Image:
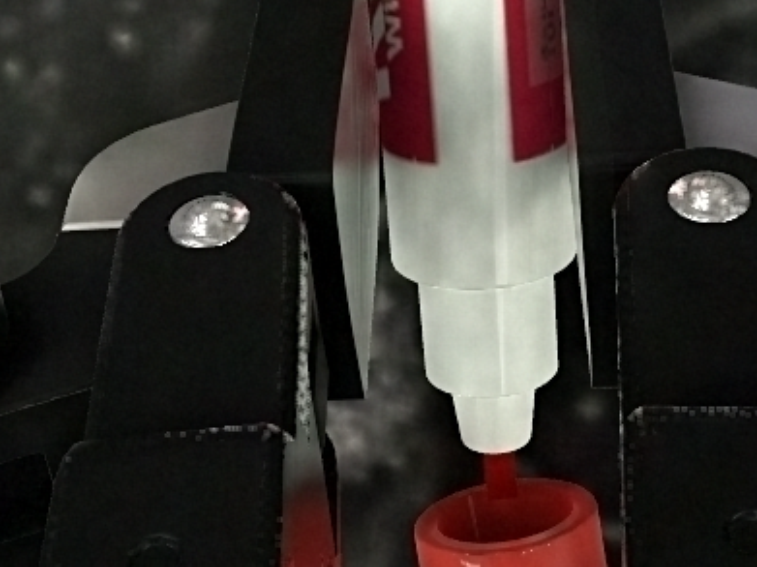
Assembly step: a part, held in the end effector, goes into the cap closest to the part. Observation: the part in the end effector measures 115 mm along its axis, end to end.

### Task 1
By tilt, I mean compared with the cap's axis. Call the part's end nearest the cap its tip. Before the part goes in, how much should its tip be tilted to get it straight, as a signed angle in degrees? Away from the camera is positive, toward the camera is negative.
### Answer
-7°

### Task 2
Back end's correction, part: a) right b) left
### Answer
b

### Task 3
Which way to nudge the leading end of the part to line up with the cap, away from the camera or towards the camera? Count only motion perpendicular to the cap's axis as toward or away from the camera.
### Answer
Towards

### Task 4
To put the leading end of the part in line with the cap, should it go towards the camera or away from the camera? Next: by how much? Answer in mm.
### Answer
Towards, 1.6 mm
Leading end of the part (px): [500, 491]
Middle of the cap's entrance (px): [504, 513]
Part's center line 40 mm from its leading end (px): [473, 79]
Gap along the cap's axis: 1.5 mm
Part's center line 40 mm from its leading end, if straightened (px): [433, 72]
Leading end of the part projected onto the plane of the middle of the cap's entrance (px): [503, 506]
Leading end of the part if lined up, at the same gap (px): [502, 498]
